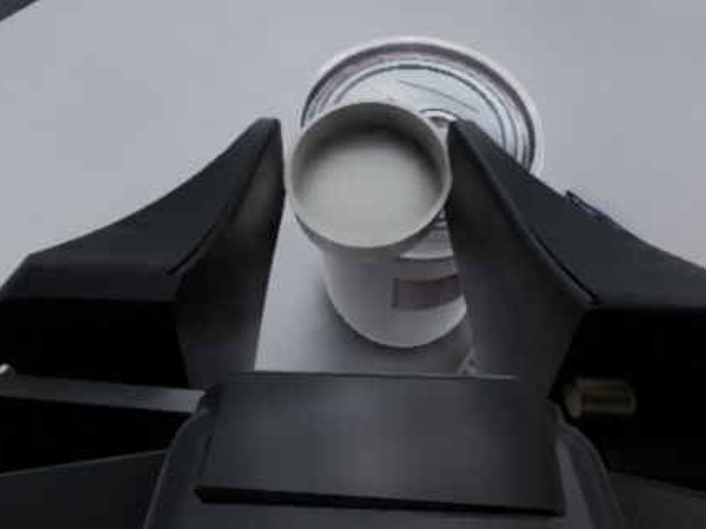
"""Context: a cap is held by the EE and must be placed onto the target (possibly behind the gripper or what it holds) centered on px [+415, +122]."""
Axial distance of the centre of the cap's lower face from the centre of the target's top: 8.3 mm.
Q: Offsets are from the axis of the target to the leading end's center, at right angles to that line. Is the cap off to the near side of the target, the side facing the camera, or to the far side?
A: near
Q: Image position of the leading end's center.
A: (367, 188)
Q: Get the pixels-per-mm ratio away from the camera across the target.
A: 2.7
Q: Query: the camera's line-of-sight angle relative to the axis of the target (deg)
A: 37.9
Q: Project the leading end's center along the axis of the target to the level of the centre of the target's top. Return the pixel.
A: (368, 204)
